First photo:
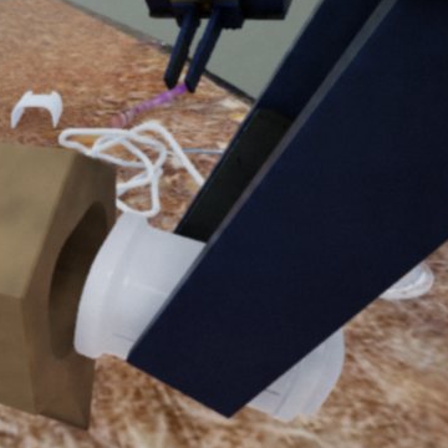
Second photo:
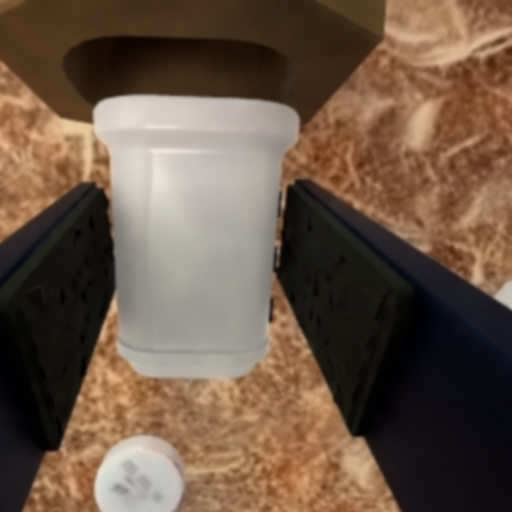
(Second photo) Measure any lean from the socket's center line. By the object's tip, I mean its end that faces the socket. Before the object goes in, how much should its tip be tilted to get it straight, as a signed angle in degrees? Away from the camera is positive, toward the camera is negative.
+8°

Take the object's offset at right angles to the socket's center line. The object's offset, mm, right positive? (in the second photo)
3 mm

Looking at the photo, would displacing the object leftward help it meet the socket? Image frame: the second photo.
Yes

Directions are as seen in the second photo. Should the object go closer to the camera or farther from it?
Closer
